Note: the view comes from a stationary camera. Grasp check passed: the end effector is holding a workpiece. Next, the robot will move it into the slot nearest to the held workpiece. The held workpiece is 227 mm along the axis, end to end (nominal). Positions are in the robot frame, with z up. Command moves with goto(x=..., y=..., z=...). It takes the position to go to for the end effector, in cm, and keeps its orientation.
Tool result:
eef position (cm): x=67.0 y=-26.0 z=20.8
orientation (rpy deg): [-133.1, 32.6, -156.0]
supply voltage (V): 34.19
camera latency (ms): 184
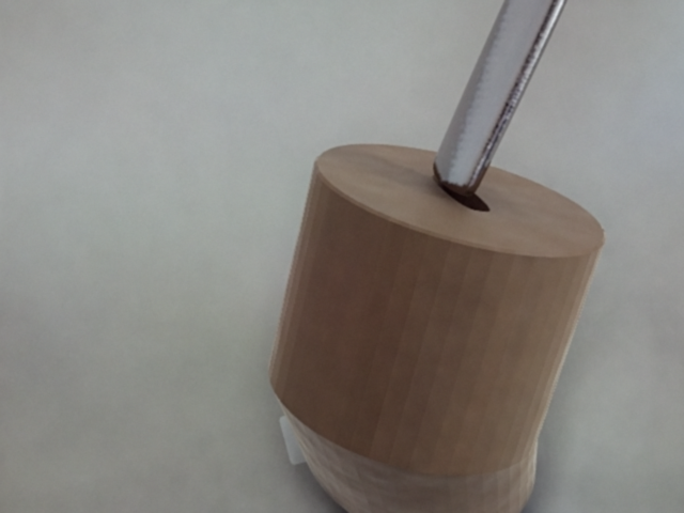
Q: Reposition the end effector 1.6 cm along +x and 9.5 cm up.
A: goto(x=68.6, y=-26.0, z=30.3)
